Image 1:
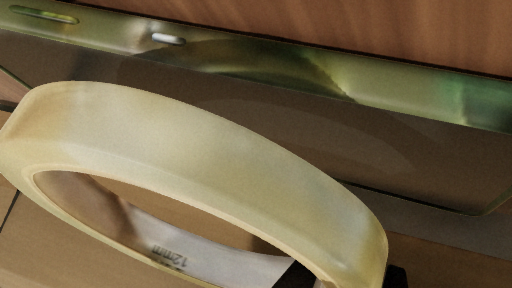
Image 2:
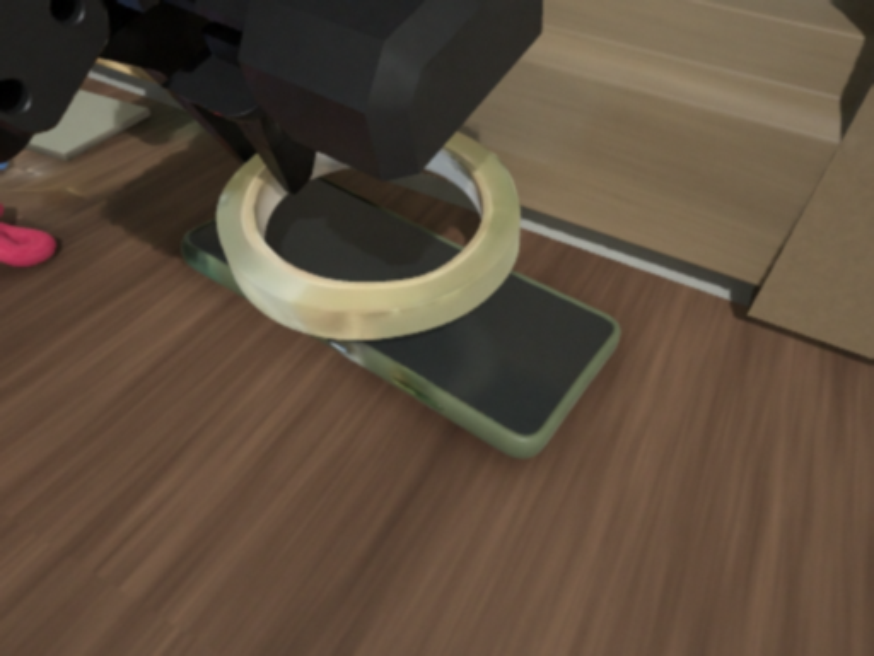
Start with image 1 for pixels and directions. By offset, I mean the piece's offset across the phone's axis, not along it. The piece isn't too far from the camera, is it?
No, it isn't.

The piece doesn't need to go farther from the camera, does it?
Yes, it does.

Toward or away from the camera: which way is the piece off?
Toward the camera

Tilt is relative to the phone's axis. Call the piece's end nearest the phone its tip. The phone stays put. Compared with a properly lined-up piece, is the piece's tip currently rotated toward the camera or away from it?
The tip is rotated 11° away from the camera.

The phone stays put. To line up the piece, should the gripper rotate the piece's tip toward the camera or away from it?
Rotate the tip 11° toward the camera.

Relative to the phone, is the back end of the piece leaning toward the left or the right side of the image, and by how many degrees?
Toward the left side, 4 degrees

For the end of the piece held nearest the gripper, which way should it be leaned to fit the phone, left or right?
right

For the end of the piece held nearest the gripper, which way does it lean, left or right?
left

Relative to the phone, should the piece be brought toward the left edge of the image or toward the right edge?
It should be brought toward the left edge.

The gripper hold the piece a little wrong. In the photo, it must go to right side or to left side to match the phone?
Left side

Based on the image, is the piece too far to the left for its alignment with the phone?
No
